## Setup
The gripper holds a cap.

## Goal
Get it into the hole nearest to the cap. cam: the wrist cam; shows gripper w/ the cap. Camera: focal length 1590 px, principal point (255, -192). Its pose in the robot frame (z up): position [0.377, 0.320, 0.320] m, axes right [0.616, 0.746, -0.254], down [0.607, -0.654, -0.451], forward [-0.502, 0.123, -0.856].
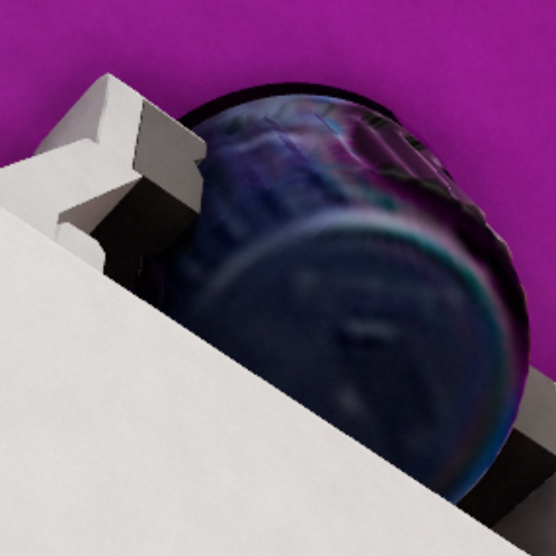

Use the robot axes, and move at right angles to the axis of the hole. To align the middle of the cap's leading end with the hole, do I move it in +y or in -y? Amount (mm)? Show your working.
Move right ≈ -0.3 mm, along [0.49, 0.76, -0.42]
Move down in the image ≈ 0.4 mm, along [0.58, -0.65, -0.50]
y: -0.3 × 0.76 + 0.4 × -0.65 = -0.5 mm
Answer: -y, 0.5 mm
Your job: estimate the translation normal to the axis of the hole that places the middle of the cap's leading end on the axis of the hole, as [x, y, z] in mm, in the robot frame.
[0.1, -0.5, -0.1]
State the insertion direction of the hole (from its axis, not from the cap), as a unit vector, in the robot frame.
[-0.65, 0.00, -0.76]
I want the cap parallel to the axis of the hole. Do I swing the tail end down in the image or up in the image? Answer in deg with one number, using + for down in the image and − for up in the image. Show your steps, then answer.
Leading end at (290, 282)
20 mm back along its center line: (330, 344)
If it were straight, that would be at (330, 341)
The difference has a component of 2.6 px down in the image
At about 8.49 px/mm, that's 2.6 / 8.49 = 0.3 mm
Its tail end leans asin(0.3 / 20) = 1° that way, so its leading end points up in the image
Answer: -1
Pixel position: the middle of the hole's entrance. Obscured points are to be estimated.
(283, 278)
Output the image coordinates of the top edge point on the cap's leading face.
(291, 94)
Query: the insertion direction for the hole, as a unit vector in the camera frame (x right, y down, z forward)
[-0.21, -0.05, 0.98]
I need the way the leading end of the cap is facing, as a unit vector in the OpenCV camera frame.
[-0.21, -0.07, 0.97]
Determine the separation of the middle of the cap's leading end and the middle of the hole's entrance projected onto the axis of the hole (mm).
2.4 mm
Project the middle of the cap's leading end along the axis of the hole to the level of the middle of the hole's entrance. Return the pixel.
(286, 275)
